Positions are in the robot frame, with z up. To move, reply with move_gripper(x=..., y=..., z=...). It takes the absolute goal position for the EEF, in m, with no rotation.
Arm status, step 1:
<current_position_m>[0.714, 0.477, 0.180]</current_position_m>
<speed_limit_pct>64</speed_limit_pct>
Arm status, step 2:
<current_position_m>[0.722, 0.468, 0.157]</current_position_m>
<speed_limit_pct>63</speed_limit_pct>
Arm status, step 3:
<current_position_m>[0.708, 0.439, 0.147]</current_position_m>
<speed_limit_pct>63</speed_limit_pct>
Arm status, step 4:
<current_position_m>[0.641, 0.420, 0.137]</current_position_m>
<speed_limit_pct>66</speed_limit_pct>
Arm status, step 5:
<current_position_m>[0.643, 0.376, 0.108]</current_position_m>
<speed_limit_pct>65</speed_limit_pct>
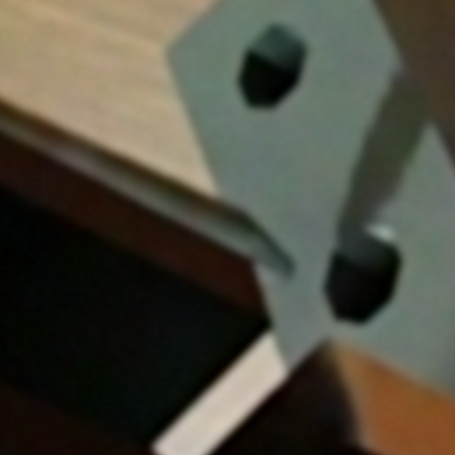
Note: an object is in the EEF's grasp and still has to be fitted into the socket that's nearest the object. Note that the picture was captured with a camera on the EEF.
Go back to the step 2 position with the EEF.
move_gripper(x=0.722, y=0.468, z=0.157)
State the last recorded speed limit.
65%
